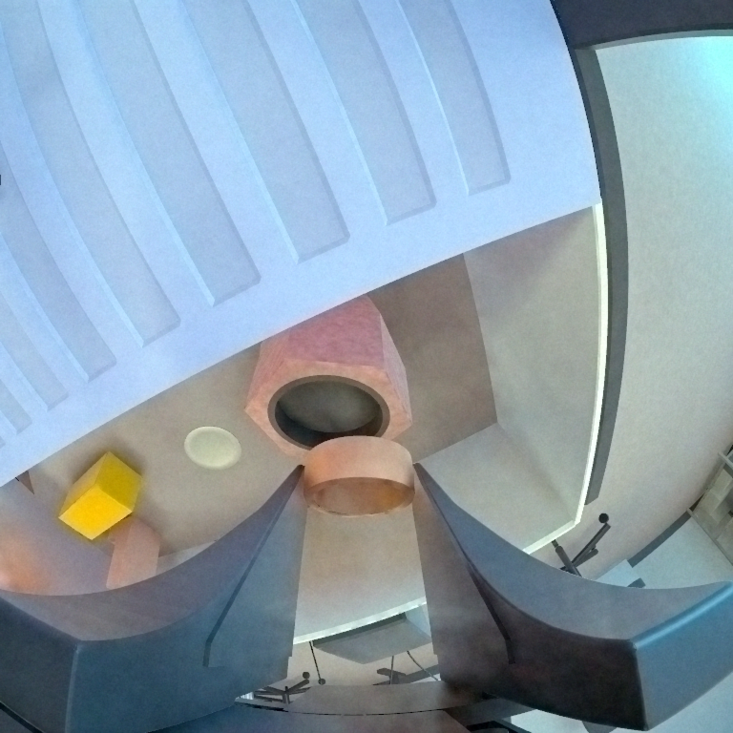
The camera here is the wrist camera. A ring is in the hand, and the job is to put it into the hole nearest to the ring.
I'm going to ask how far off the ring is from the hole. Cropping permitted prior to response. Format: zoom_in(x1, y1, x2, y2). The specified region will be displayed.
zoom_in(250, 320, 500, 570)
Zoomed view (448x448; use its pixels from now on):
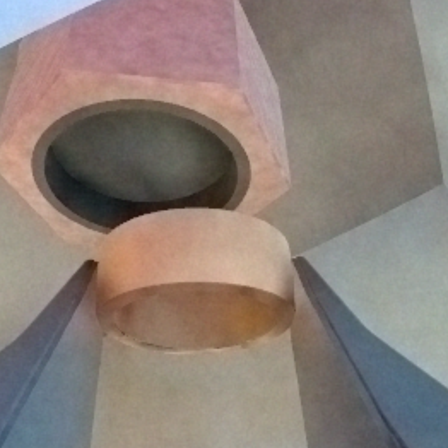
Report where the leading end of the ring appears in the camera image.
(194,256)
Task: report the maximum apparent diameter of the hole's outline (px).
194 px
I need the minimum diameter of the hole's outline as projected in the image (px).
123 px
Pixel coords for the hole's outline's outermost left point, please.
(44,174)
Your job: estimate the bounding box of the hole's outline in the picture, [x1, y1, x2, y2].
[44, 109, 237, 233]
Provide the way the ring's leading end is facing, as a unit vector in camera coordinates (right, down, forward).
[-0.02, -0.73, 0.68]
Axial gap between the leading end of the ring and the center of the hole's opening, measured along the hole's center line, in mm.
13.0 mm
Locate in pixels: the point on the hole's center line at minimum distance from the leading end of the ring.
(137,228)
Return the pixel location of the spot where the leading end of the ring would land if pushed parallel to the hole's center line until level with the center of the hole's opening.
(194,208)
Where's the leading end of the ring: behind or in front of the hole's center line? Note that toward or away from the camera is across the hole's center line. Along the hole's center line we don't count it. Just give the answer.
Behind
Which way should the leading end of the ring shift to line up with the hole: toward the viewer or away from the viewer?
Toward
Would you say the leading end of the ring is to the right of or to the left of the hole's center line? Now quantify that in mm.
Right, 12.1 mm
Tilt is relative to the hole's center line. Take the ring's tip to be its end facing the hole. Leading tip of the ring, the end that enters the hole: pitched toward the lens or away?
Toward the lens
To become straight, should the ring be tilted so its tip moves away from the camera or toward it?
It should be tilted so its tip moves away from the camera.
